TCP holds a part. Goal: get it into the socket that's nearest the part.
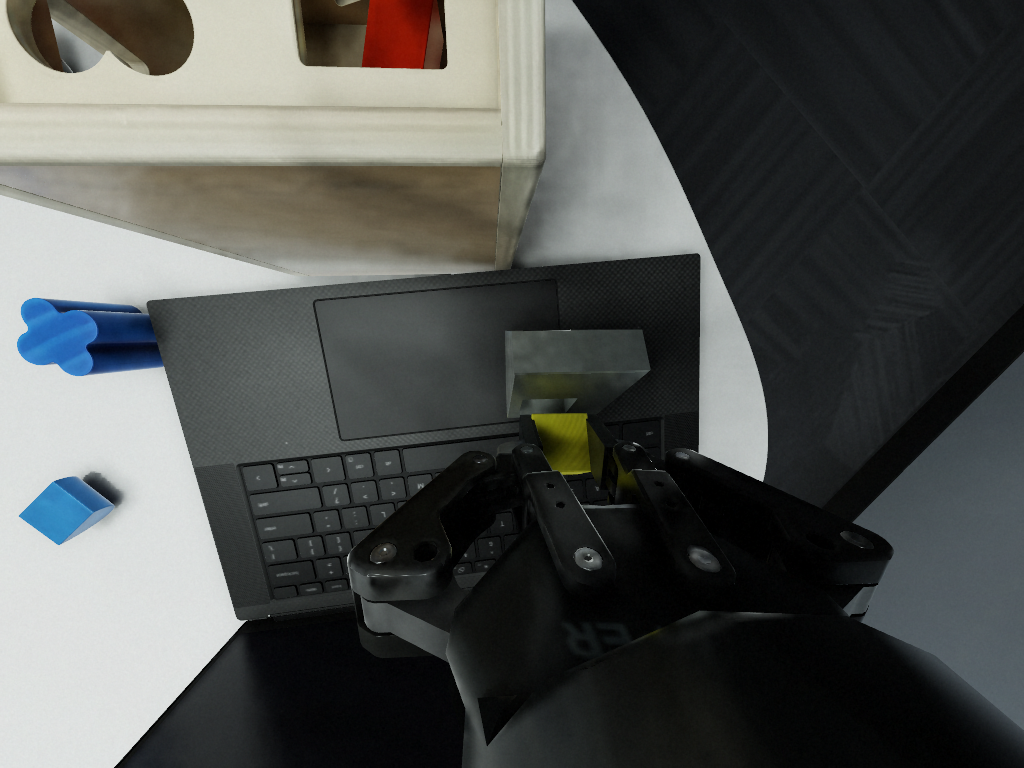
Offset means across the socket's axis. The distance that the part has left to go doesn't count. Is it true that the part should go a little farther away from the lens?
Yes
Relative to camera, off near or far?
Near
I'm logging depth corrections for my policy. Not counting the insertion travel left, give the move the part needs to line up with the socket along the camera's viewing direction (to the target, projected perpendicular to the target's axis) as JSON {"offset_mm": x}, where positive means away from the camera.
{"offset_mm": 5}
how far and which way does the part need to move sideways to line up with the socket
4 mm left
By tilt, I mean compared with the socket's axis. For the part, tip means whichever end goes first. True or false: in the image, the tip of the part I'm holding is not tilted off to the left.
True
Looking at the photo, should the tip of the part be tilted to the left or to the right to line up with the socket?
To the left.
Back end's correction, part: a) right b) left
a
